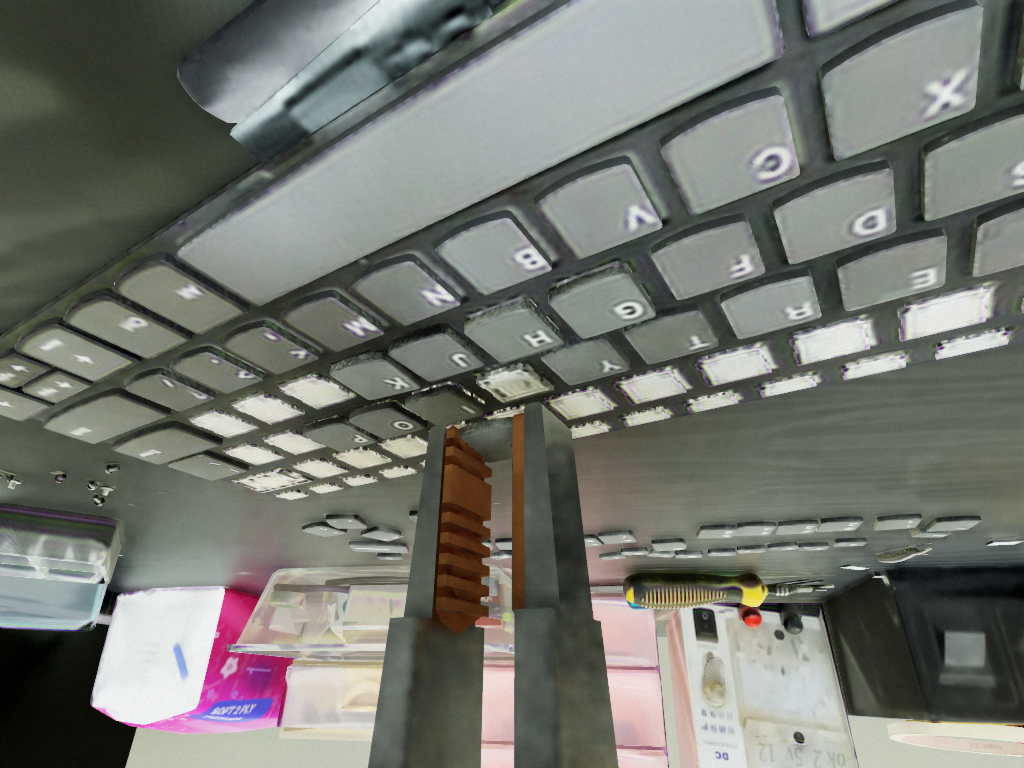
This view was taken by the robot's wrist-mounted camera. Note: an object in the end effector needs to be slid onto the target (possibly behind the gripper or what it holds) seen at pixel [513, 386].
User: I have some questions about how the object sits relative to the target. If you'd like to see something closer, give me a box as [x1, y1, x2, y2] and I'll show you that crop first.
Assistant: [410, 290, 590, 470]
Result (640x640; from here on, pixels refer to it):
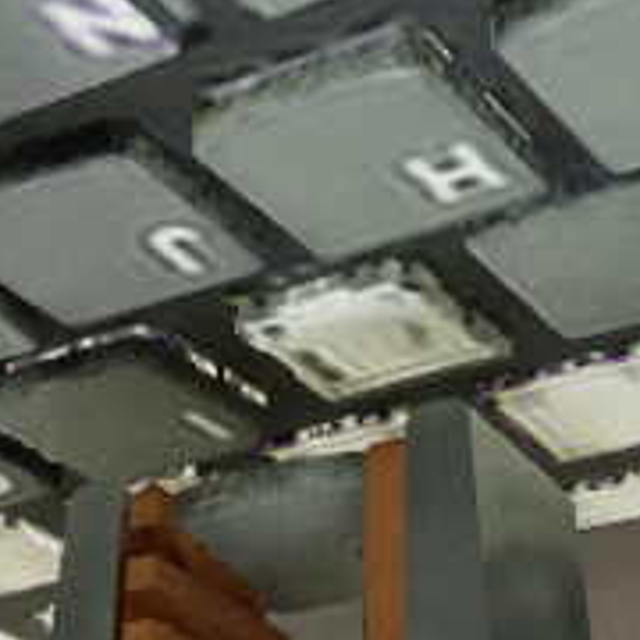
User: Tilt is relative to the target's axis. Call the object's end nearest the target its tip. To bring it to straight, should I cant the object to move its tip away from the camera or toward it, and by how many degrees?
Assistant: Tip toward the camera, 3.7°
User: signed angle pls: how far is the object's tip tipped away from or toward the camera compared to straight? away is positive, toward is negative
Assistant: +3.7°
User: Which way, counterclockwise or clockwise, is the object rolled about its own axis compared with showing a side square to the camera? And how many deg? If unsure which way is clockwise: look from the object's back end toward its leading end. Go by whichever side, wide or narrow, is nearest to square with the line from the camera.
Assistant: Counterclockwise, 29.6 deg
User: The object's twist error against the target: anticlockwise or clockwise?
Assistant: The twist error is clockwise.
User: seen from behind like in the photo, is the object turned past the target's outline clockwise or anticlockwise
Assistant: clockwise
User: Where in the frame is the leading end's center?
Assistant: (327, 519)
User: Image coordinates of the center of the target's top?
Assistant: (369, 341)
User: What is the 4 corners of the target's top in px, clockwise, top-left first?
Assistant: (223, 324), (407, 269), (512, 358), (336, 405)
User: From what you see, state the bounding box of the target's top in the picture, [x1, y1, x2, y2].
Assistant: [223, 269, 512, 405]
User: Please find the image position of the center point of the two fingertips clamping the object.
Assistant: (321, 505)
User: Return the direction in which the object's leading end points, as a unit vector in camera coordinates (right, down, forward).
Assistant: [0.04, -0.84, 0.54]
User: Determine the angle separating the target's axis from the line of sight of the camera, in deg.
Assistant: 61.5 deg
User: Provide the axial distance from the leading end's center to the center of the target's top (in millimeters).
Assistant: 13 mm
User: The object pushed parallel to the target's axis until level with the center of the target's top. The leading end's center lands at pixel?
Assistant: (333, 338)
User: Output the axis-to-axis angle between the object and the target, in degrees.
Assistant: 4.0 deg
